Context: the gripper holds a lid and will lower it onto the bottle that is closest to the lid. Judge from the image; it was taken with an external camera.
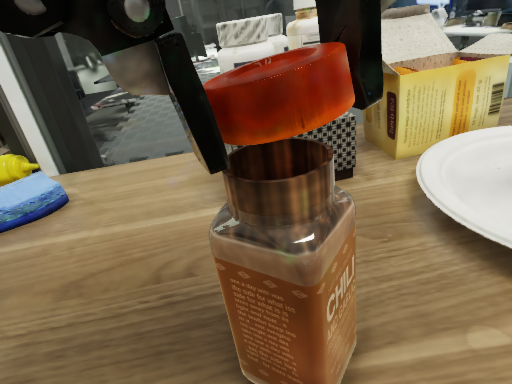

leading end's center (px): (283, 115)
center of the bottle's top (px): (275, 156)
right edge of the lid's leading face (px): (353, 96)
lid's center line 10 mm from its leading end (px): (275, 84)
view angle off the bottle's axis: 68°
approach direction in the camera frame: [0.14, 0.87, 0.46]
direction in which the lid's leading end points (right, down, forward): [0.28, 0.85, 0.45]
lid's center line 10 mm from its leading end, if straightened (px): (280, 83)
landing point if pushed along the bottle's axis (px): (287, 152)

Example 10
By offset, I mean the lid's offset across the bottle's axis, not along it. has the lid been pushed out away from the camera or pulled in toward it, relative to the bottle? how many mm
pushed out away from the camera, 2.7 mm

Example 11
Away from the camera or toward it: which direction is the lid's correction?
Toward the camera.

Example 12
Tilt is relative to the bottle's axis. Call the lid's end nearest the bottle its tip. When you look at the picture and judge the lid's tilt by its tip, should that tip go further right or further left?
The tip should go further left.

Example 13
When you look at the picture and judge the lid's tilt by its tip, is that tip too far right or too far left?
The tip is too far right.
